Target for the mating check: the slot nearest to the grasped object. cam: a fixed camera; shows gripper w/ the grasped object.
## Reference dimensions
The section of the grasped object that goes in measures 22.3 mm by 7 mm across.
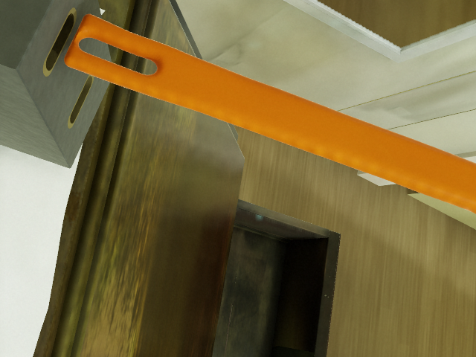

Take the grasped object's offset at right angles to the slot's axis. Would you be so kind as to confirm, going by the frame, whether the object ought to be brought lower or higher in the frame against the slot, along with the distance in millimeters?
Lower, 2.7 mm
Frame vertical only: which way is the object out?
Toward the top
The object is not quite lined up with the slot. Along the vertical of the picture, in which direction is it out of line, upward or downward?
Upward
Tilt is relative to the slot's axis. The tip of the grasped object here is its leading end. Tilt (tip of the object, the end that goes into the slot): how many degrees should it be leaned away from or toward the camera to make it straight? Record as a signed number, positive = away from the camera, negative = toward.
10°
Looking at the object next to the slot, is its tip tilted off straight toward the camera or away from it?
Its tip is tilted off toward the camera.
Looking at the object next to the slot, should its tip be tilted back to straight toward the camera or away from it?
Its tip should be tilted back away from the camera.
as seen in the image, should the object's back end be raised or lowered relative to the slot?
it should be raised.
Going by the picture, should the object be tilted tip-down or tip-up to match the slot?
tip-down
